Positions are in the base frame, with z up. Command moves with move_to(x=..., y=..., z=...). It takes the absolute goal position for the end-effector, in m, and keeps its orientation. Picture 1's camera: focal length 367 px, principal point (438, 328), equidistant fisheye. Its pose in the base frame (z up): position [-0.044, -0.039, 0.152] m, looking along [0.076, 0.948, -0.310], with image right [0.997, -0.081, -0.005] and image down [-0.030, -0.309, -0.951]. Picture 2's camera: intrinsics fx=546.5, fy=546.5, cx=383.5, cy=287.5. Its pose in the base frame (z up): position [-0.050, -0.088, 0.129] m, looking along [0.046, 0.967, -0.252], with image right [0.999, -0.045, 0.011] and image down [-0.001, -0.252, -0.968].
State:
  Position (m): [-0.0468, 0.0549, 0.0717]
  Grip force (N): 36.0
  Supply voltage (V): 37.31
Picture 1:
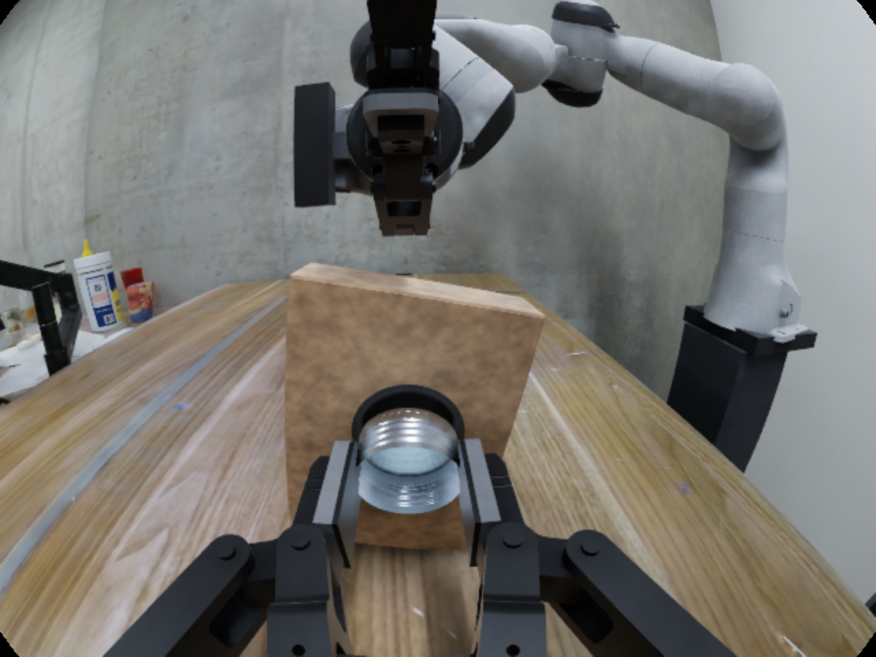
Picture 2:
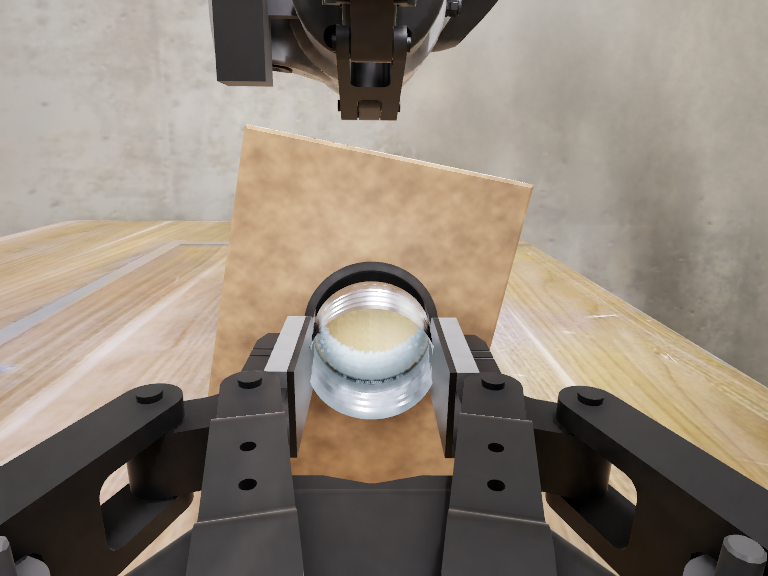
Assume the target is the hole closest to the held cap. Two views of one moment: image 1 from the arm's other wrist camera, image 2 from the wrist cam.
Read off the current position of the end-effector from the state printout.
[-0.0468, 0.0549, 0.0717]
